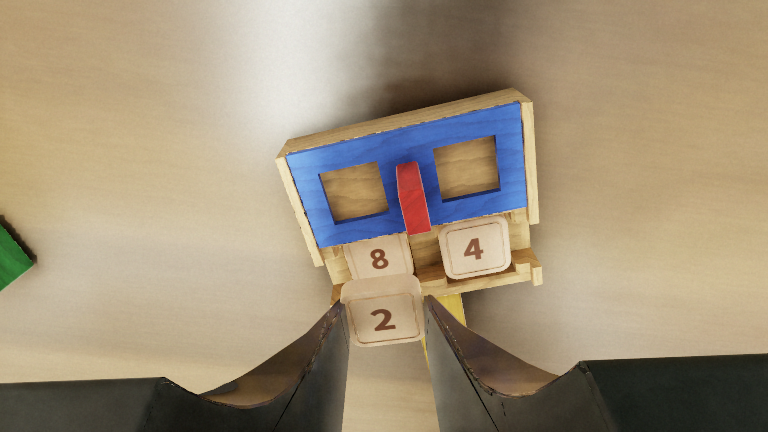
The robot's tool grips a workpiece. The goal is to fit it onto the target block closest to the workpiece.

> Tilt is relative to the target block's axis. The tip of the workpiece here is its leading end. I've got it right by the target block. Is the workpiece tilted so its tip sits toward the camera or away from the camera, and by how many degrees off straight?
Tip toward the camera, 5°

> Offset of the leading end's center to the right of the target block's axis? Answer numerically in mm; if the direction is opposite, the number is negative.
2.3

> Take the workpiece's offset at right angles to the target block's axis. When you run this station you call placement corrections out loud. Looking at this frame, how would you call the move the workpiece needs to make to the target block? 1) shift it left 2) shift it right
1

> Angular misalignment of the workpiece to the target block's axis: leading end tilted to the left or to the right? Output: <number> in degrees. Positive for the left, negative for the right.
1

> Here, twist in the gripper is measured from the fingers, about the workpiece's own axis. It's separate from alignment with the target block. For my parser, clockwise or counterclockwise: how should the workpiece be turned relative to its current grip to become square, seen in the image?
clockwise

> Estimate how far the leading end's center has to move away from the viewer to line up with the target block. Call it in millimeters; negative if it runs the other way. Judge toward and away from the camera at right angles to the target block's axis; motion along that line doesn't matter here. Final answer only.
1.9

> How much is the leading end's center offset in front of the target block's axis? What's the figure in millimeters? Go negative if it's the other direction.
1.9

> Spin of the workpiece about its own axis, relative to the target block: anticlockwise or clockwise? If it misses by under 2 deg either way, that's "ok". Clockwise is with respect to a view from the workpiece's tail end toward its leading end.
clockwise

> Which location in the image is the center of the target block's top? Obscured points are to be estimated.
[378, 258]

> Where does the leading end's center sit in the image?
[384, 303]

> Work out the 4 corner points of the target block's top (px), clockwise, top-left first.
[338, 238], [403, 225], [416, 278], [355, 289]

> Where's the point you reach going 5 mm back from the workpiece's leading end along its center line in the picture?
[384, 314]

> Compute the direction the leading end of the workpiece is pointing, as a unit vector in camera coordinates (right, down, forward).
[-0.02, -0.56, 0.83]

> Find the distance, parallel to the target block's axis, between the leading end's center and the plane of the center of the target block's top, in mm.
31.7 mm

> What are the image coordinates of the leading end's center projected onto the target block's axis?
[378, 307]

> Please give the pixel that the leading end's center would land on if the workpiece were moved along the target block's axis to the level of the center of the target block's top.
[383, 255]

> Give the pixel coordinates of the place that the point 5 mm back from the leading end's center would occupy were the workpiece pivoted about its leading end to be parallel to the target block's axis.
[384, 313]
